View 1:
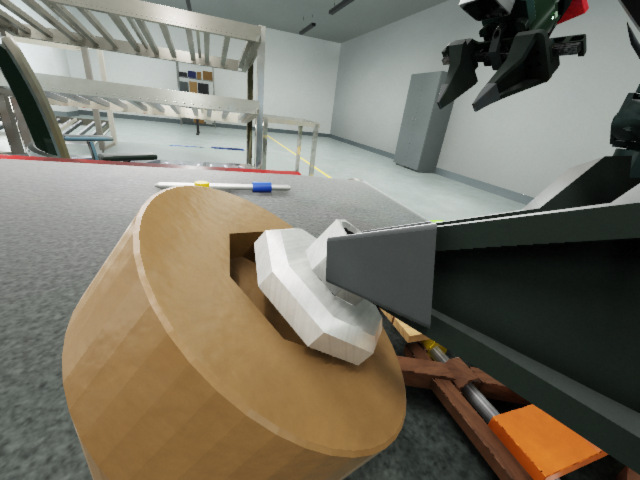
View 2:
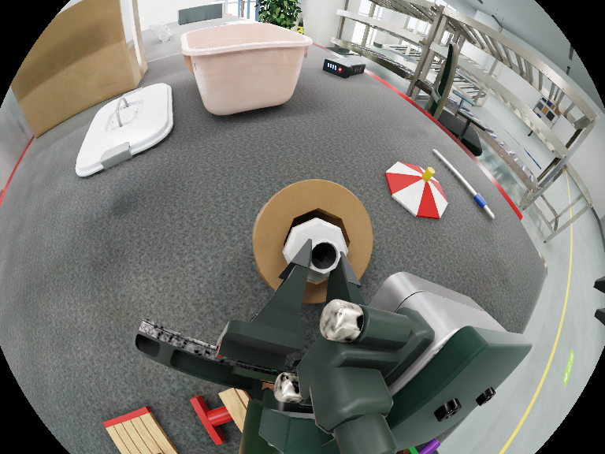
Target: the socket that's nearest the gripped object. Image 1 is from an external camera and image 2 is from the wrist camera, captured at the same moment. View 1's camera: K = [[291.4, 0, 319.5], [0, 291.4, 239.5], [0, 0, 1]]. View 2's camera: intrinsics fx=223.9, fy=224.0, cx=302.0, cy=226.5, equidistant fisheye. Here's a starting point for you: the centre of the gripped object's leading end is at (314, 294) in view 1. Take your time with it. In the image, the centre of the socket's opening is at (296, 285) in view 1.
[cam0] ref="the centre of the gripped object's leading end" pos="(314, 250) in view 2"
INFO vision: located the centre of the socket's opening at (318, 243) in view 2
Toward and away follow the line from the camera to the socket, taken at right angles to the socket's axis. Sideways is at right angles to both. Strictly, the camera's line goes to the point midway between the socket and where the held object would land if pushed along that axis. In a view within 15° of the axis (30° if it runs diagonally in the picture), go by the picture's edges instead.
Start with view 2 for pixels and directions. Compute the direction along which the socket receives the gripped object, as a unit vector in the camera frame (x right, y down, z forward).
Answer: [-0.24, -0.04, 0.97]

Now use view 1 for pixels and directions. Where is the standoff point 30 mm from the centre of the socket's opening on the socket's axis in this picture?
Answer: (358, 220)

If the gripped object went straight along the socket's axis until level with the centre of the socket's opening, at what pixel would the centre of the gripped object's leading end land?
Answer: (307, 300)

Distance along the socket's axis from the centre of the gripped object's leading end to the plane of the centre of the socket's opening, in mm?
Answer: 3 mm

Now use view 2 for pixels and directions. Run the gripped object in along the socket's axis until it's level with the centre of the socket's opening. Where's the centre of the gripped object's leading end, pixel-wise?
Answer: (313, 250)

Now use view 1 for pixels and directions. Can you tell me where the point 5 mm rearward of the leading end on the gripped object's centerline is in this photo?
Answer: (324, 284)

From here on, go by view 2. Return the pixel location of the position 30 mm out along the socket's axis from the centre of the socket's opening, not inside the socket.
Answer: (332, 248)

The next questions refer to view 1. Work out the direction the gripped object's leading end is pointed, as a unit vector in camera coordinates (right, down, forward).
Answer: [-0.67, 0.68, 0.28]

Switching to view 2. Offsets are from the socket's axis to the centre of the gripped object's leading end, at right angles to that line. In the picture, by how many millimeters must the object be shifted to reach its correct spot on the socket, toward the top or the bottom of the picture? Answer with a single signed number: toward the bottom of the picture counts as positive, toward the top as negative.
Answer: -6 mm

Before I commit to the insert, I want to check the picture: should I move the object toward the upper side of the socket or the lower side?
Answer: Move it toward the upper side in the picture.

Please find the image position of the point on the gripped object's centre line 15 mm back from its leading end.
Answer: (320, 254)

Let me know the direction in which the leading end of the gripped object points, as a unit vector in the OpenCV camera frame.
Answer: [-0.22, -0.07, 0.97]

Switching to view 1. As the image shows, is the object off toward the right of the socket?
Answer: Yes

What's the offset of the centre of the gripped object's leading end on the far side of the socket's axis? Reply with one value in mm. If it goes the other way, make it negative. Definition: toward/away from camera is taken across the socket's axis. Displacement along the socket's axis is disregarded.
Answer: -2
